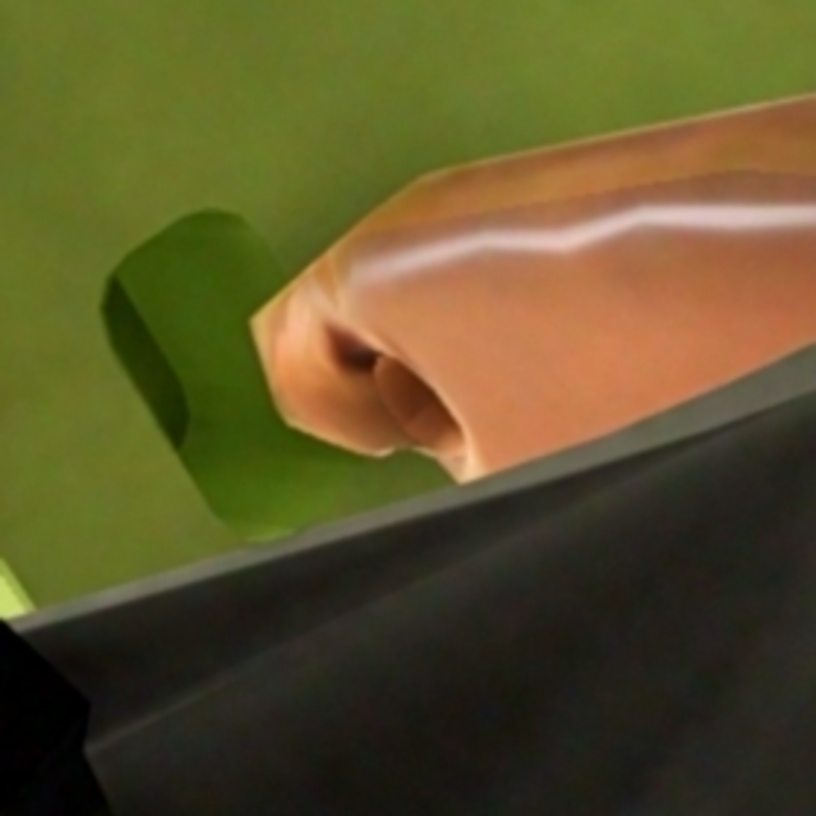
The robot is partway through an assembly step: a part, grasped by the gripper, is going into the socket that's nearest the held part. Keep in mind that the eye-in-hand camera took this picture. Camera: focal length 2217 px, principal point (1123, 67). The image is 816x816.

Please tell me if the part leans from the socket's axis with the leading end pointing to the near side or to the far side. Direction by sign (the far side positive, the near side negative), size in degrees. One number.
-1
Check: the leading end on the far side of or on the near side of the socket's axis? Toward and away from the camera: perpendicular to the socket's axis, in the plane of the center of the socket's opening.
near side
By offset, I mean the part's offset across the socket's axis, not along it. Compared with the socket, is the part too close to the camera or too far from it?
Too close
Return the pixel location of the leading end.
(285, 328)
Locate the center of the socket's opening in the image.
(240, 376)
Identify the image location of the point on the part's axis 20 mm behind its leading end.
(474, 341)
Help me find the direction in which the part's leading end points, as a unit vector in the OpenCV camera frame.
[-0.79, 0.03, 0.61]
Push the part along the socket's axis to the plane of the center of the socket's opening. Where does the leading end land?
(212, 323)
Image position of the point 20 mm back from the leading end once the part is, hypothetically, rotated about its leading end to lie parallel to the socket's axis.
(470, 341)
